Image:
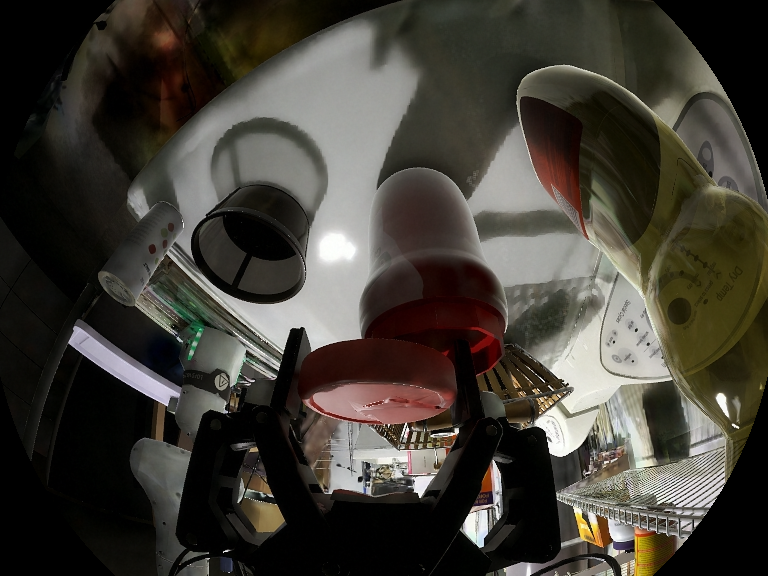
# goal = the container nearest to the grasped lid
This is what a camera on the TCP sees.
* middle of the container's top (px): (438, 363)
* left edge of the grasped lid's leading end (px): (305, 377)
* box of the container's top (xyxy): [369, 326, 505, 386]
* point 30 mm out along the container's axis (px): (444, 432)
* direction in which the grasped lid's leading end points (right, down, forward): [0.01, -0.74, 0.67]
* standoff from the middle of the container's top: 4 mm
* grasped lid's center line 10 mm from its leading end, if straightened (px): (377, 399)
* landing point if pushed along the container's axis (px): (377, 368)
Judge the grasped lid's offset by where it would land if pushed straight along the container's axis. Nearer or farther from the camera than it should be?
farther
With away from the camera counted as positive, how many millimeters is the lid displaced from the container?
3 mm
